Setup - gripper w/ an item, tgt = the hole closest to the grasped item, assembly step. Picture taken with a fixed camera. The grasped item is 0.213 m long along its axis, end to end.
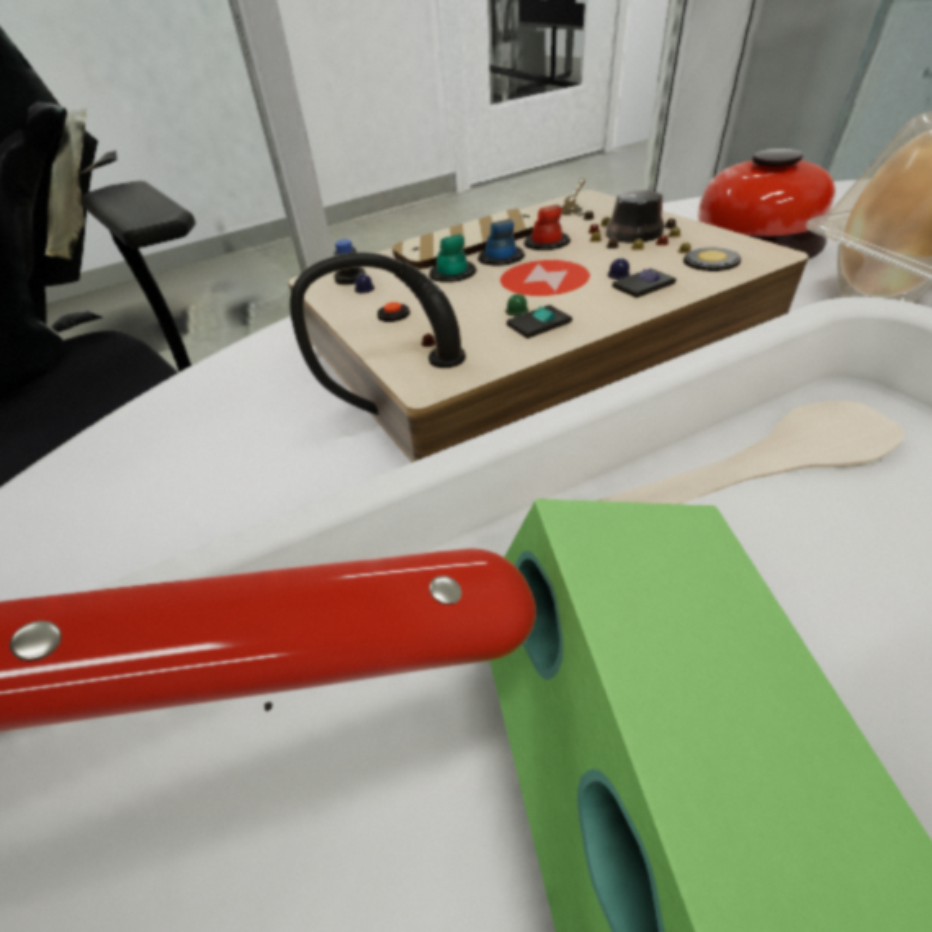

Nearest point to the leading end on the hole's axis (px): [521, 612]
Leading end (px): [528, 595]
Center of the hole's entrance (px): [535, 612]
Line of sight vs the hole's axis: 63°
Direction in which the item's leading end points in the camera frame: [0.93, -0.06, 0.37]
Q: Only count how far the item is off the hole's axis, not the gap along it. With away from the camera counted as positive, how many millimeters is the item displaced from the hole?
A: -2.8 mm
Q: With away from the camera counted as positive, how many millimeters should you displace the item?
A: 2.8 mm
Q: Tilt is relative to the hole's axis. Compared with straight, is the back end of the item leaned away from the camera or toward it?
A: Toward the camera
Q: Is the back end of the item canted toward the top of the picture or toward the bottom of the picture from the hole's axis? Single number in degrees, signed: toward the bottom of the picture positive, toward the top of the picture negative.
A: 6
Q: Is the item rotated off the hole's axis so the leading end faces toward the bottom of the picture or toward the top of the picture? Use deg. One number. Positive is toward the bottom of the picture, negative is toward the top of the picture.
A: -6
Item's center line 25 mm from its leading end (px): [383, 614]
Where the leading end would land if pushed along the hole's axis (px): [542, 595]
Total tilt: 8°
